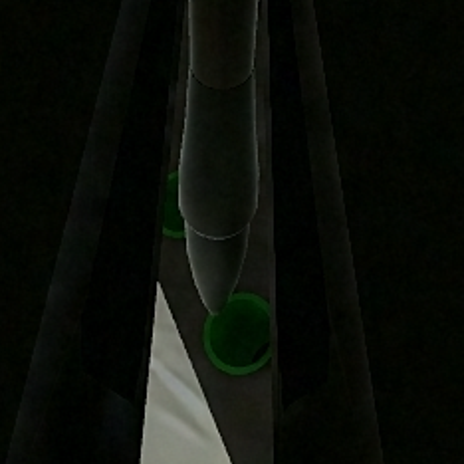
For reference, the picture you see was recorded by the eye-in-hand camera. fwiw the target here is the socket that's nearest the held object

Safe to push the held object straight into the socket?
Not yet. Swing the held object's rear end 17 deg to the left and 7 deg toward the bottom of the picture, pivoting on its leading end. Then push it straight in.
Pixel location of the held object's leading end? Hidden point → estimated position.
[215, 311]
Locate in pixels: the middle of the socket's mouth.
[240, 332]
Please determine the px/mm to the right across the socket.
5.0
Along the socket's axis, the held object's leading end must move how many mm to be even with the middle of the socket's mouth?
16.0 mm
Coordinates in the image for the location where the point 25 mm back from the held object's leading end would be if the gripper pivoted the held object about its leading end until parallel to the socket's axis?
[170, 268]
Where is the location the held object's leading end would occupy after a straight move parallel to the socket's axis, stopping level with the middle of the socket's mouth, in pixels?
[238, 334]
